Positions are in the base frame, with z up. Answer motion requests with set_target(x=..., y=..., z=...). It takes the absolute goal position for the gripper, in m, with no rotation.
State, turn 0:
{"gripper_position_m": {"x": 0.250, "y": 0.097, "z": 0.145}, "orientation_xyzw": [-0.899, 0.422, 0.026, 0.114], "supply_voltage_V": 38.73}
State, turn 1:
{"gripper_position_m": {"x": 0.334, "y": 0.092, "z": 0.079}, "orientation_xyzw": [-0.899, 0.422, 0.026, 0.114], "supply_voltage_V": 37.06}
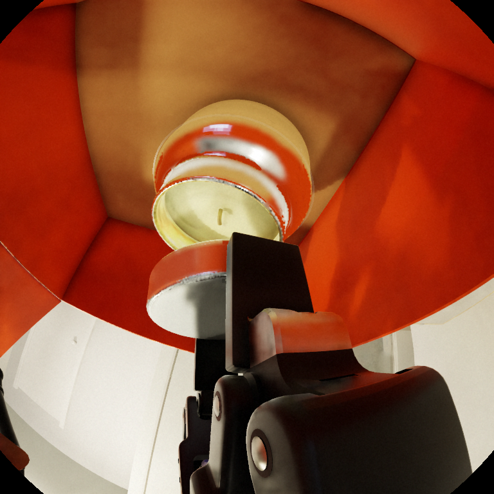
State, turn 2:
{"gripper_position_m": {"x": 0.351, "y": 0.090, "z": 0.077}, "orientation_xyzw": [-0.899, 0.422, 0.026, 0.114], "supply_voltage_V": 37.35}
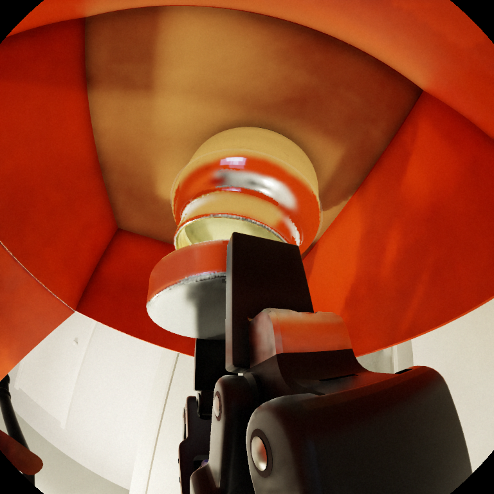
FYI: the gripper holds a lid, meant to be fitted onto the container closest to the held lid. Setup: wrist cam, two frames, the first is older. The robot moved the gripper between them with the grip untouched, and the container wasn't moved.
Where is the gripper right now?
{"x": 0.351, "y": 0.090, "z": 0.077}
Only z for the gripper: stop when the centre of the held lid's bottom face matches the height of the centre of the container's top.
set_target(x=0.351, y=0.090, z=0.062)
